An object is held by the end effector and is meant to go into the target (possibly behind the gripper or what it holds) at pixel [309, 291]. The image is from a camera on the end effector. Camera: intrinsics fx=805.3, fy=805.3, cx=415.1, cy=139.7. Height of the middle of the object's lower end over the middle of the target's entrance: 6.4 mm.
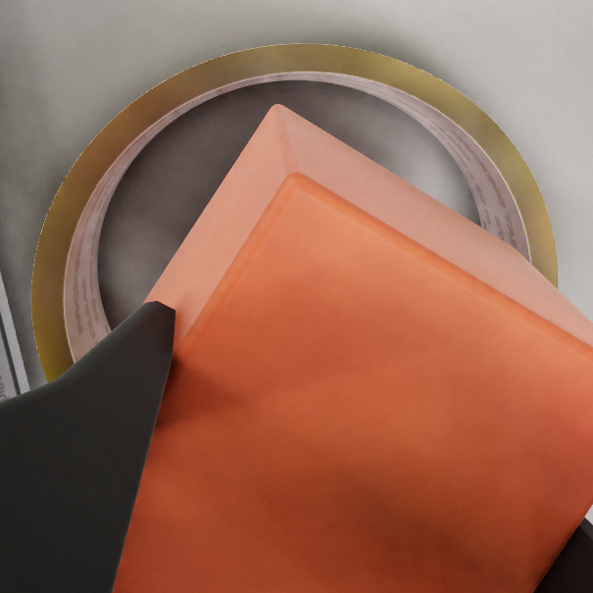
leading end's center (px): [317, 308]
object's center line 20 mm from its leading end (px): [328, 364]
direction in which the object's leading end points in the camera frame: [-0.20, -0.18, 0.96]
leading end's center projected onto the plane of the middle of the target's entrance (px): [315, 298]
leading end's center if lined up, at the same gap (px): [311, 300]
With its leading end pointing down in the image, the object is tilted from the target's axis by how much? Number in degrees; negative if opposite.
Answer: -8
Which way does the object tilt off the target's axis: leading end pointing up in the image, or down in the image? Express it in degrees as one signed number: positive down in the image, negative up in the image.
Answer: -8
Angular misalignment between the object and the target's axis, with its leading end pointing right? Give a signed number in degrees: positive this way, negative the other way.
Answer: -1
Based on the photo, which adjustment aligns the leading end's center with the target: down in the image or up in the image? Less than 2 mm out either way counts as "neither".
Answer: neither
